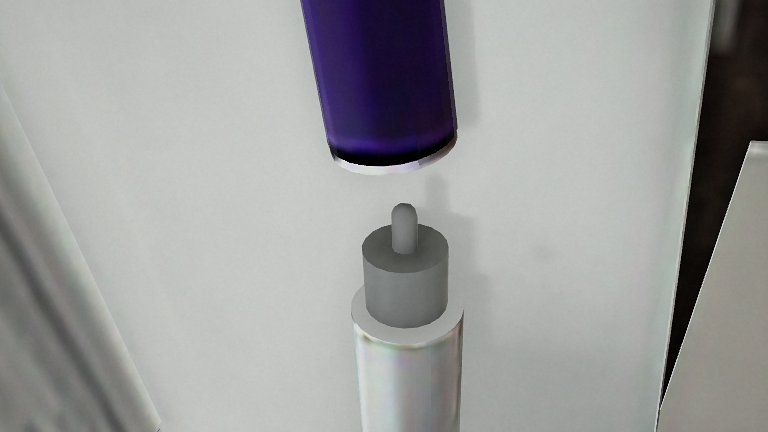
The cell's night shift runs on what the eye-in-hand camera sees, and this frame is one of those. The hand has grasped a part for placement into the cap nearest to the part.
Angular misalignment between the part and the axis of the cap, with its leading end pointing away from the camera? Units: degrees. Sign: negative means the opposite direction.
1.9

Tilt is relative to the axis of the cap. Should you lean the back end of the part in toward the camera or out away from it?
away

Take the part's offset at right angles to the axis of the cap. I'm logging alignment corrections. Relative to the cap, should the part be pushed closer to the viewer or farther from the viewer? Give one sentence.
It should be pushed farther from the viewer.

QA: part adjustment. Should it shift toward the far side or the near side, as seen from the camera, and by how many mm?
Far side, 1.8 mm

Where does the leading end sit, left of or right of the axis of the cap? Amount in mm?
0.1 mm right

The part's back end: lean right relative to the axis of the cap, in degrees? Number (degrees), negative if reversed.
-5.8
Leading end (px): (403,204)
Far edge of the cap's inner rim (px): (389,116)
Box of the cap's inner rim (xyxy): [340, 115, 446, 169]
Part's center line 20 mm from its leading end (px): (407,347)
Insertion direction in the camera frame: [-0.14, -0.81, -0.57]
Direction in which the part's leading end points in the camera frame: [-0.04, -0.84, -0.54]
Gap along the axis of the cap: 6.6 mm
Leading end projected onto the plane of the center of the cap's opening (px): (395,149)
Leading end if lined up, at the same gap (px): (401,195)
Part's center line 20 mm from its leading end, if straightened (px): (423,342)
